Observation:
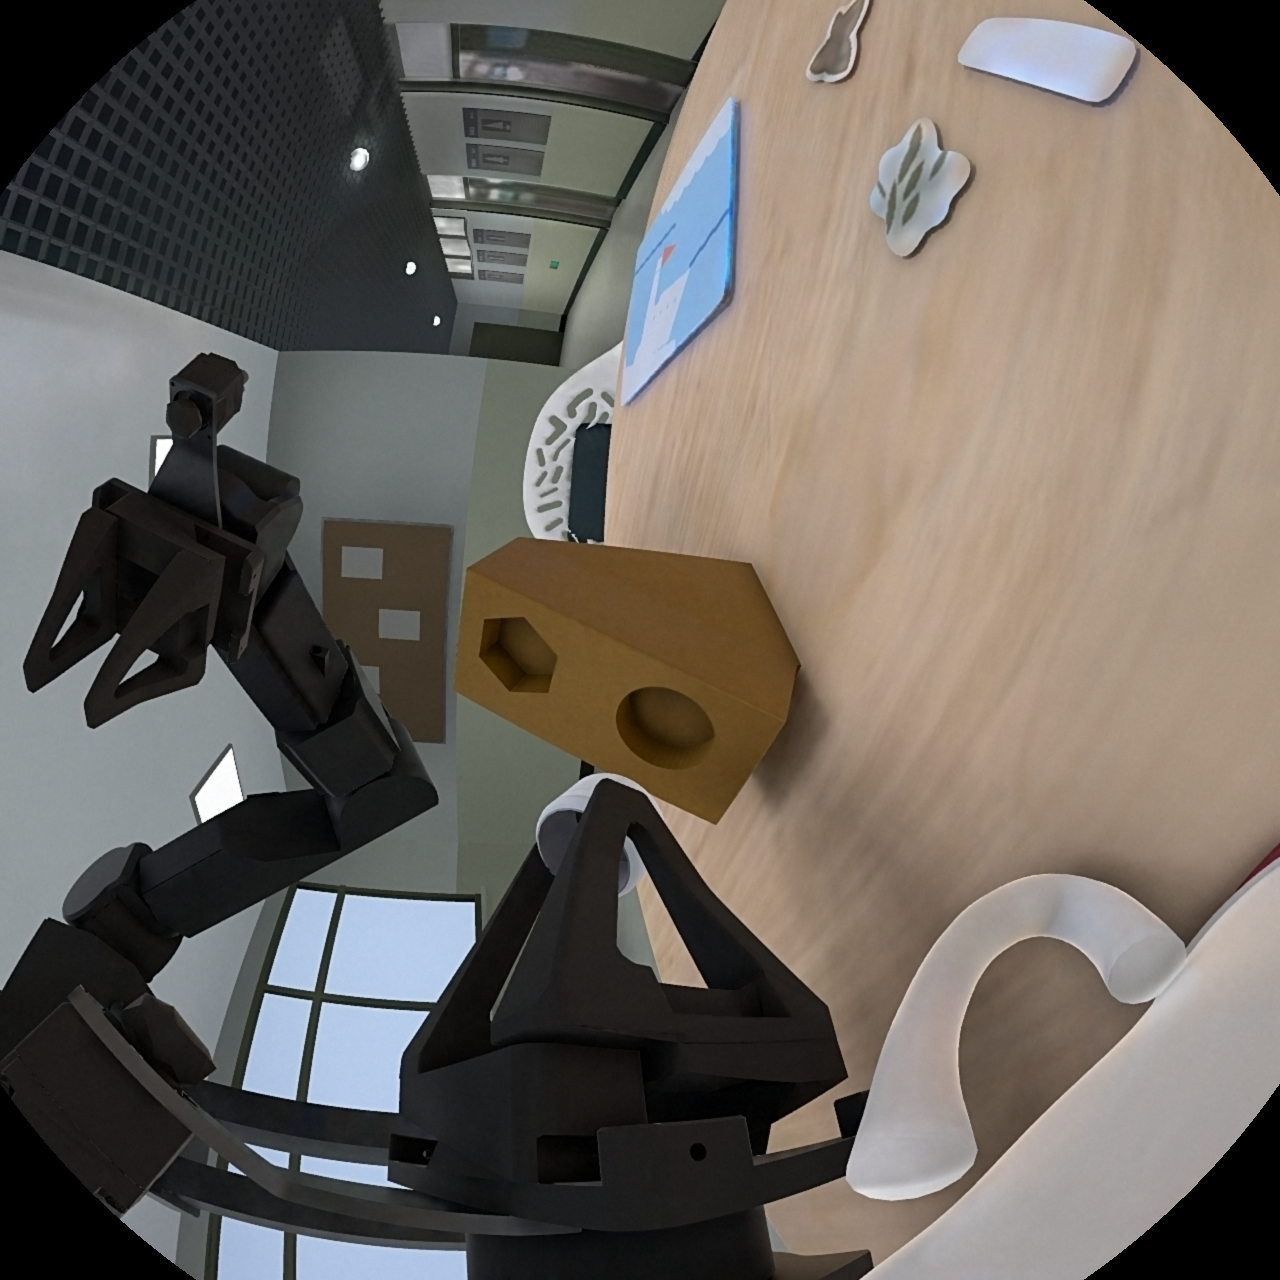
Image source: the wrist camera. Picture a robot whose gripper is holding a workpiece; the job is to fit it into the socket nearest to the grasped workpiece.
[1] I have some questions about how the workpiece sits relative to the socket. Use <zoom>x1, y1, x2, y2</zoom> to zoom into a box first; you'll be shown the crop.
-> <zoom>530, 590, 850, 910</zoom>
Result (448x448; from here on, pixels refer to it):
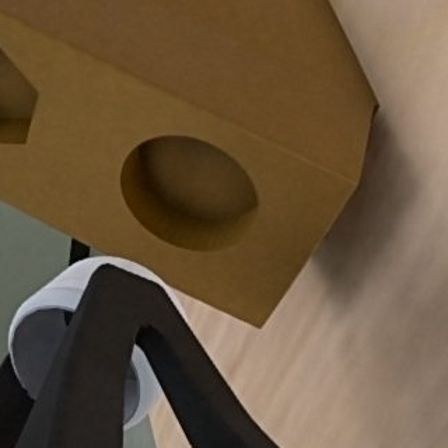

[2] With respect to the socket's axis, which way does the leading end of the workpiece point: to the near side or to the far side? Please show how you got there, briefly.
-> If it were straight, the workpiece would be seen about 53° from end-on
It's seen about 40° from end-on
Its tail end leans 53 - 40 = 13° to the near side, so its leading end points to the far side
So: Far side

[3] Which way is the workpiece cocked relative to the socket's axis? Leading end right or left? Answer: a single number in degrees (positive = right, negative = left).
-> 11

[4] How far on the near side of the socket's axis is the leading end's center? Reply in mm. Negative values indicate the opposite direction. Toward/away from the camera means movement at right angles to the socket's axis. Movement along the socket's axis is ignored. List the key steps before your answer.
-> Leading end at (123, 321), socket at (187, 196)
Gap along the axis ≈ 36.0 mm
Pushed straight in, it lands at (177, 218)
Its miss has a component of 24.7 px to the far side
Scale that way ≈ 2.99 px/mm
Offset = 24.7 / 2.99 = 8.3 mm
So: -8.3
